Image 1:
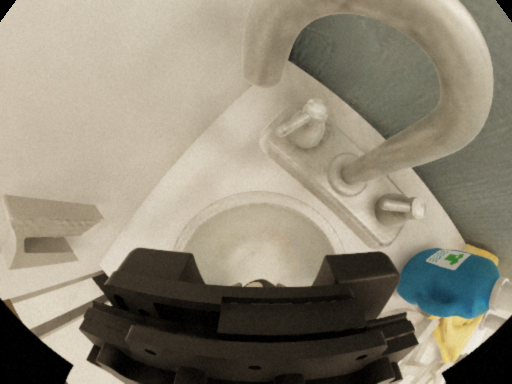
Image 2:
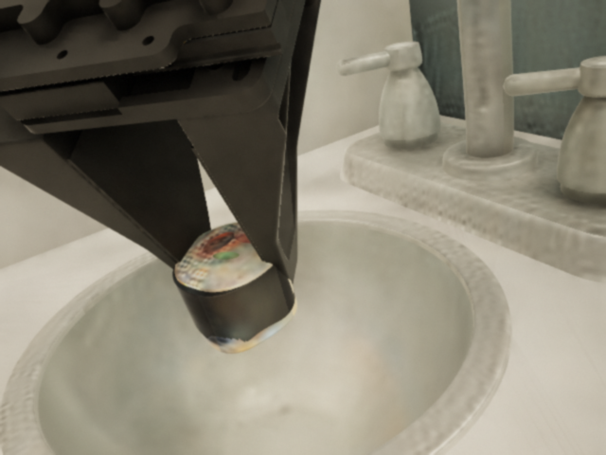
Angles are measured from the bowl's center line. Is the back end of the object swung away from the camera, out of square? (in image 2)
No

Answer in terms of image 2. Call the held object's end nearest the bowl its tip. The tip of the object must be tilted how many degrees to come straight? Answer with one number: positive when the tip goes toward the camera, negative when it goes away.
+6°

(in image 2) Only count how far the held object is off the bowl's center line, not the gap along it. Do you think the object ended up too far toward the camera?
Yes

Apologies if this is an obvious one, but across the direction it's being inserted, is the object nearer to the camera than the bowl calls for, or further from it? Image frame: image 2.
nearer

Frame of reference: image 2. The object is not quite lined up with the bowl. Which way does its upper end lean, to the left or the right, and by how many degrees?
To the left, 4°

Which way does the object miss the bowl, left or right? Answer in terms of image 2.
left
